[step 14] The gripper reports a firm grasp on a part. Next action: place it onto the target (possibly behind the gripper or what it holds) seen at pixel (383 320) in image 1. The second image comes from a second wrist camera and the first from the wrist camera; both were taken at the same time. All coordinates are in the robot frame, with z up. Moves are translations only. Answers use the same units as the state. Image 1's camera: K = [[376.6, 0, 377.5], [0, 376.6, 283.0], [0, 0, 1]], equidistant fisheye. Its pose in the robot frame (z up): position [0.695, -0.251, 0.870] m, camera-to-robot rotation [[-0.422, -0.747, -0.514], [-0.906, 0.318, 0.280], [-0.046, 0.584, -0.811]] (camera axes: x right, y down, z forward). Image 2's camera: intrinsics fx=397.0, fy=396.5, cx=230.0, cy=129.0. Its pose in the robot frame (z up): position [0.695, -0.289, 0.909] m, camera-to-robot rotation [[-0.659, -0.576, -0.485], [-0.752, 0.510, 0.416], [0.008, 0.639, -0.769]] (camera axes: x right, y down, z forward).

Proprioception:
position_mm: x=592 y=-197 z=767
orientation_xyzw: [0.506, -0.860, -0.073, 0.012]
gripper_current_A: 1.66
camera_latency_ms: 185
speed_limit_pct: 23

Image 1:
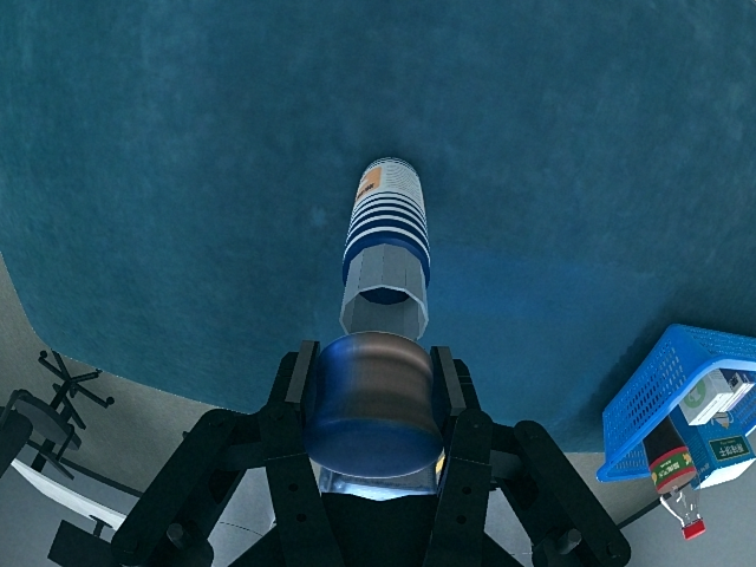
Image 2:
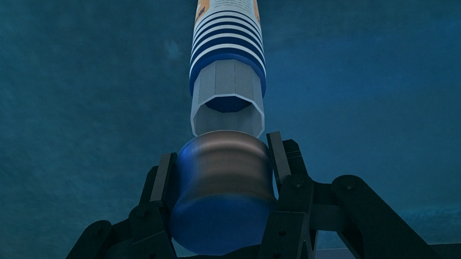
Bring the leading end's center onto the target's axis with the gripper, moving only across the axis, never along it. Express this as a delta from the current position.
x=1 y=-3 z=0
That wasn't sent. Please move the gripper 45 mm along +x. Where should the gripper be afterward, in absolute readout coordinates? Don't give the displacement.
x=637 y=-197 z=767
